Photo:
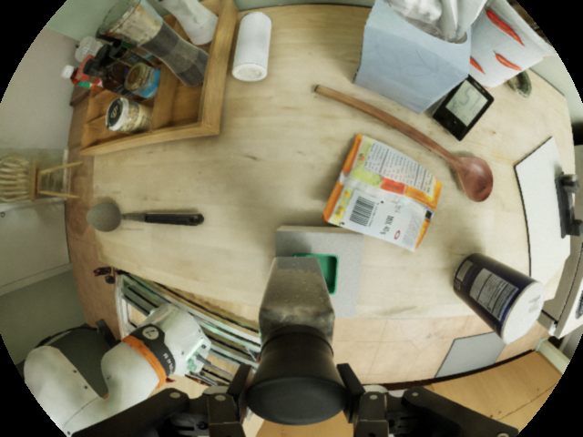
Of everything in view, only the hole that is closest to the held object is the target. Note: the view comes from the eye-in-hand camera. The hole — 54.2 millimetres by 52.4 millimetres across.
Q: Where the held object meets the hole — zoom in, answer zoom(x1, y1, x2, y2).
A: zoom(210, 220, 410, 420)
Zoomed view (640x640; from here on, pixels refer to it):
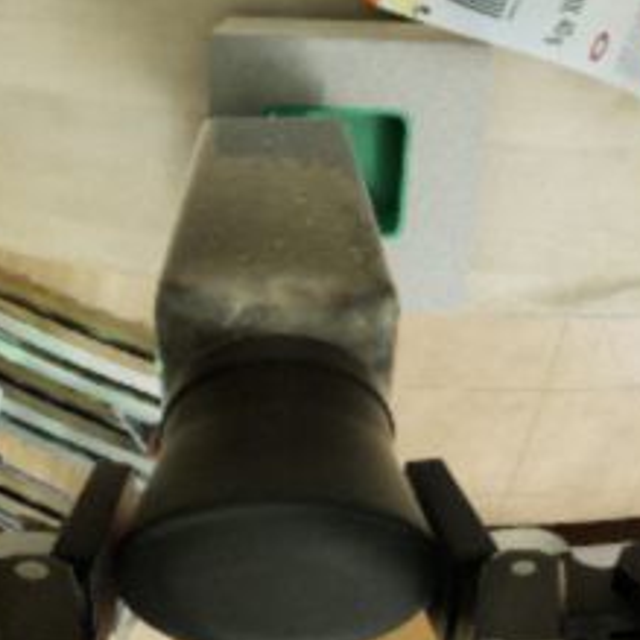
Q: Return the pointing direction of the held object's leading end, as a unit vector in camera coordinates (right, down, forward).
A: [0.02, -0.15, 0.99]
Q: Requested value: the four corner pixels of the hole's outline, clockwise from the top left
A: [266, 108], [407, 114], [397, 236], [264, 229]
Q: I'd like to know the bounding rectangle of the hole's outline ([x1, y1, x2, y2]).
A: [264, 108, 407, 236]
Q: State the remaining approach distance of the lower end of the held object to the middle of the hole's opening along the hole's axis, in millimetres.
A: Can't tell exactly at this size: about 5 to 34 mm. A closer look would help.
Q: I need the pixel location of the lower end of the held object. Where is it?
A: [274, 180]
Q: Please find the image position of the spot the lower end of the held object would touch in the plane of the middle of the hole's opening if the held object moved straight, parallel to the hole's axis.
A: [279, 163]
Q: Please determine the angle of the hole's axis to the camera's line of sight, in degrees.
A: 23°
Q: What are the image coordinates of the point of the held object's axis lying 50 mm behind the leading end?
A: [274, 245]
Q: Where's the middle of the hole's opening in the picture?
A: [334, 175]
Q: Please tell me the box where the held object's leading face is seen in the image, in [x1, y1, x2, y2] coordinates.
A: [202, 115, 347, 238]
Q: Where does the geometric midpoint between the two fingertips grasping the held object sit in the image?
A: [272, 505]
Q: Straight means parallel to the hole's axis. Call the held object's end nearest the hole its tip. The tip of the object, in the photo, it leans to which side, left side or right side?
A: left
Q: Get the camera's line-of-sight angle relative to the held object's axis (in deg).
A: 24°
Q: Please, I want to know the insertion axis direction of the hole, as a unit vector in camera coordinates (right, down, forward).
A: [0.15, -0.13, 0.98]
